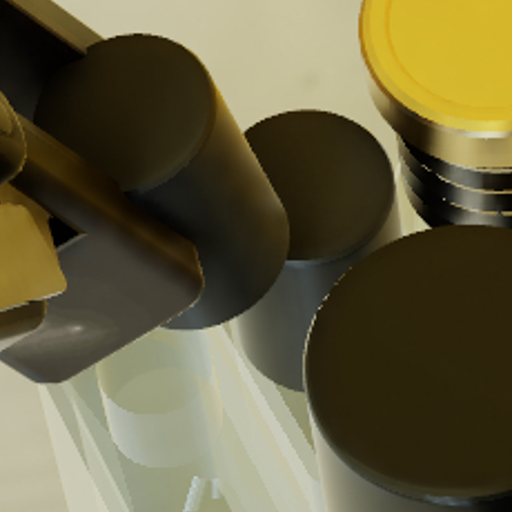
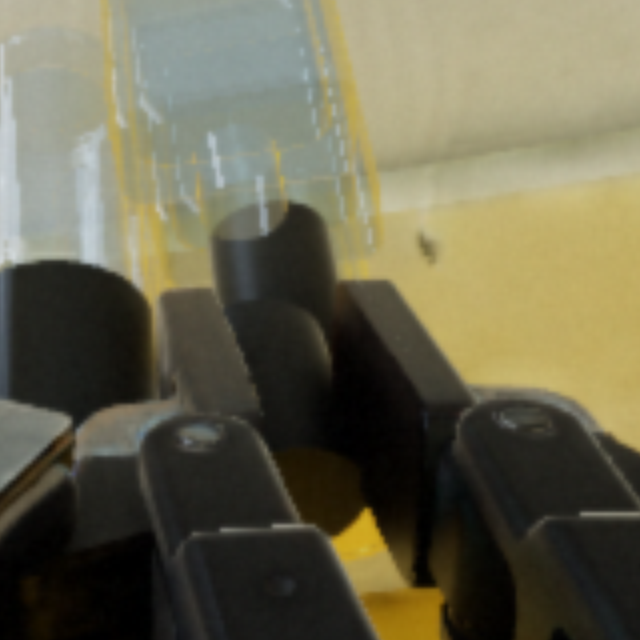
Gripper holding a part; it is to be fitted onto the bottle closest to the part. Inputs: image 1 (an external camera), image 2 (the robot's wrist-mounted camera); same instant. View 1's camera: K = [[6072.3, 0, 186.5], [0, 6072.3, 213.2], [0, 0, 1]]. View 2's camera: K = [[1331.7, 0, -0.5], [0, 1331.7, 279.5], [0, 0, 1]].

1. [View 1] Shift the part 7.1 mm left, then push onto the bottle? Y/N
No. Swing the part's back end 10.7 degrees right, pivoting on its leading end. Then make that move, and push it straight on.
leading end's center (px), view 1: (200, 249)
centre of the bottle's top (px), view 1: (154, 364)
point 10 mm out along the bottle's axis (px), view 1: (144, 316)
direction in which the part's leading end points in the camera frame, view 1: [0.29, 0.50, 0.82]
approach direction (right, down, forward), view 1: [0.10, 0.52, 0.85]
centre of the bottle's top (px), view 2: (243, 211)
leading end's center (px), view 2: (253, 352)
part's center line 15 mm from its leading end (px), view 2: (273, 430)
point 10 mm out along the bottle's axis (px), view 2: (251, 263)
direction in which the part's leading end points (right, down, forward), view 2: [-0.02, -0.62, 0.78]
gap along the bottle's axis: 20.1 mm
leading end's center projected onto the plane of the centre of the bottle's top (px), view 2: (238, 244)
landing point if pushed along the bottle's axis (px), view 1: (219, 347)
